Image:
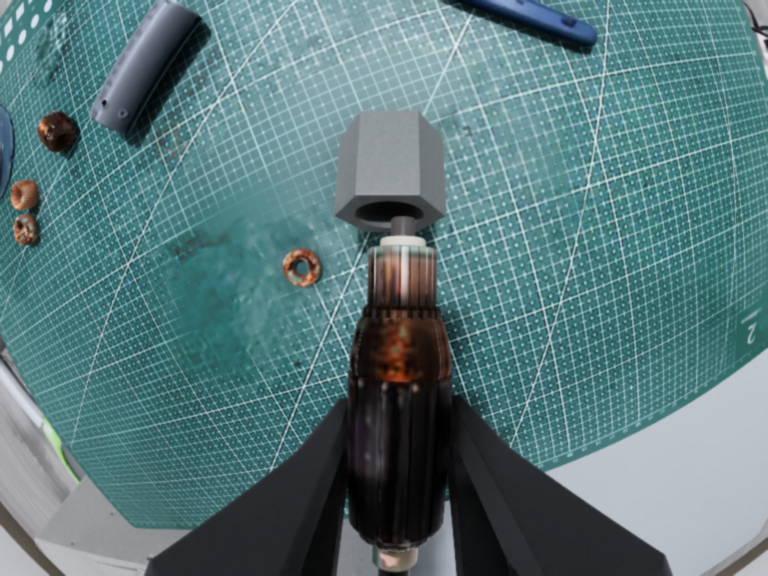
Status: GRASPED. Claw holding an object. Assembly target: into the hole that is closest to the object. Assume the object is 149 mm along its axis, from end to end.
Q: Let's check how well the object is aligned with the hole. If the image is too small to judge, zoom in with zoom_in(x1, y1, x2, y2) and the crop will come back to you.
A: zoom_in(200, 60, 580, 440)
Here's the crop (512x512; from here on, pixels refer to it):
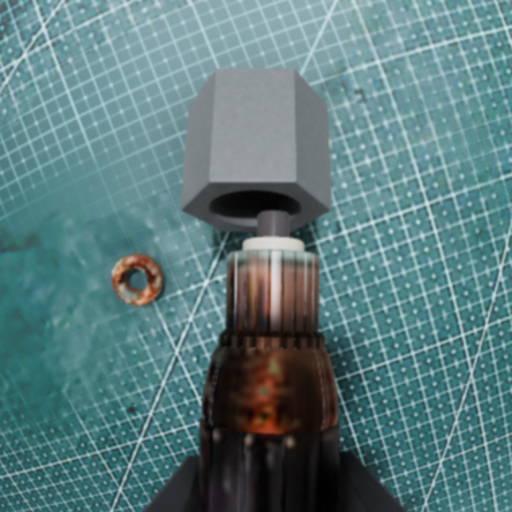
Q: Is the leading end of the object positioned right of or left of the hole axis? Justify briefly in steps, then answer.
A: Leading end at (273, 213), hole at (255, 209)
Gap along the axis ≈ 2.5 mm
Pushed straight in, it lands at (273, 202)
Its miss has a component of 18.1 px right
Scale that way ≈ 4.63 px/mm
Offset = 18.1 / 4.63 = 3.9 mm
Answer: right
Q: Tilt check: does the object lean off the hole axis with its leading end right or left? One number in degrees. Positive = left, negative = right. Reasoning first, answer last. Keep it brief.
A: Leading end at (273, 213)
50 mm back along its center line: (269, 450)
If it were straight, that would be at (269, 458)
The difference has a component of 0.4 px right
At about 4.94 px/mm, that's 0.4 / 4.94 = 0.1 mm
Its tail end leans asin(0.1 / 50) = 0° that way
Answer: 0
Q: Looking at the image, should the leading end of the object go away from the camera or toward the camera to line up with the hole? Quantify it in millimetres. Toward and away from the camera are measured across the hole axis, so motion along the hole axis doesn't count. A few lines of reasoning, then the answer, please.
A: Leading end at (273, 213), hole at (255, 209)
Gap along the axis ≈ 2.5 mm
Pushed straight in, it lands at (273, 202)
Its miss has a component of 7.9 px toward the camera
Scale that way ≈ 1.78 px/mm
Offset = 7.9 / 1.78 = 4.4 mm
Answer: away, 4.4 mm
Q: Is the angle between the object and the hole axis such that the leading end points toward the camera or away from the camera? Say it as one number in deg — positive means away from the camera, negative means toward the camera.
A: -9
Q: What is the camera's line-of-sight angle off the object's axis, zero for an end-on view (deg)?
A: 78°
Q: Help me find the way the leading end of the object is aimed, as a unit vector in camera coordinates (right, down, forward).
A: [0.02, -1.00, 0.03]
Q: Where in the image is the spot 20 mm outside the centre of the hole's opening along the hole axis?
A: (253, 298)
